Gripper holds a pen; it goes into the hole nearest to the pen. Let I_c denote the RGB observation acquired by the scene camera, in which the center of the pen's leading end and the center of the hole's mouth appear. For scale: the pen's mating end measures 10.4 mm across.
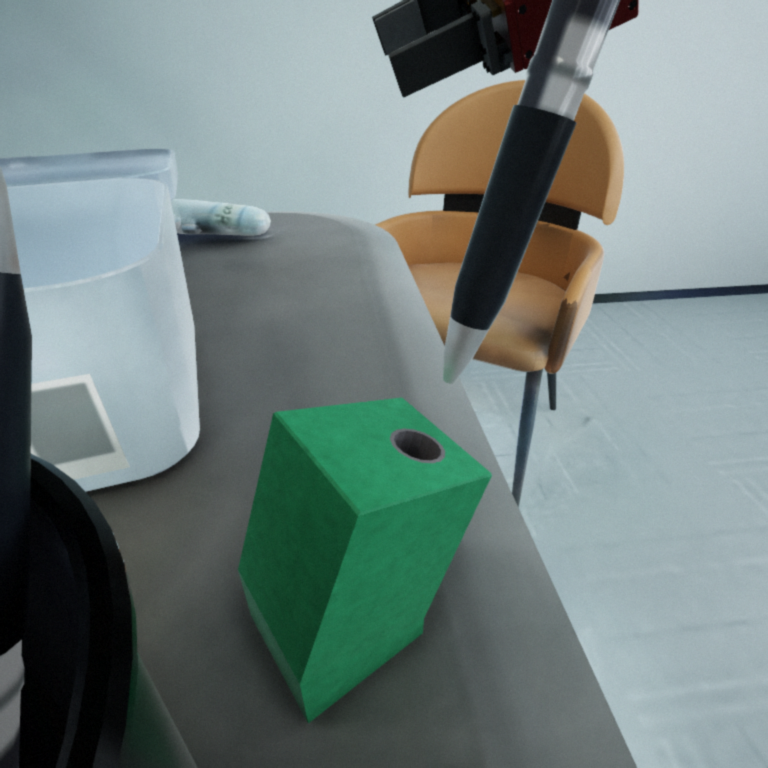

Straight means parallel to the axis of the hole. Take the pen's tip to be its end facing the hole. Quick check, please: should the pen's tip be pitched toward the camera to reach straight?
Yes
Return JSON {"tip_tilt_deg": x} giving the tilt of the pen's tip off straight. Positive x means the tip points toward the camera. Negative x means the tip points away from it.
{"tip_tilt_deg": -2}
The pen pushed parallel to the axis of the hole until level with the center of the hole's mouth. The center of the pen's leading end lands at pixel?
[420, 453]
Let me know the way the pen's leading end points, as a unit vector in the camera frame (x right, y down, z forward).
[-0.25, 0.86, 0.44]
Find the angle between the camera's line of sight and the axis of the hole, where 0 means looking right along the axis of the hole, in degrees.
60
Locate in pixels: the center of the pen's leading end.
[448, 381]
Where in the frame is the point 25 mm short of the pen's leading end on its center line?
[488, 268]
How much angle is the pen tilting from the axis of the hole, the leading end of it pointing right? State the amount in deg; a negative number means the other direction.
1
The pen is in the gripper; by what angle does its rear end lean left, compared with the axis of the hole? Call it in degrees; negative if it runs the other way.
1
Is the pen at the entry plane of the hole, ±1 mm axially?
no
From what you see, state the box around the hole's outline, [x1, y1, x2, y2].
[394, 431, 440, 460]
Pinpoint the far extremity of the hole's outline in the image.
[422, 434]
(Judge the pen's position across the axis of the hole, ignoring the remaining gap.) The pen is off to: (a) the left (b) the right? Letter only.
b
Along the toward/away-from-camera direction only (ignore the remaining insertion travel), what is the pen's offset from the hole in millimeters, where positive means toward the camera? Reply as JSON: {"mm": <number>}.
{"mm": 3}
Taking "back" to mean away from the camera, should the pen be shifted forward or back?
back
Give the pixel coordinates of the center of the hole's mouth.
[417, 445]
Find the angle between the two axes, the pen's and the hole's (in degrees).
2
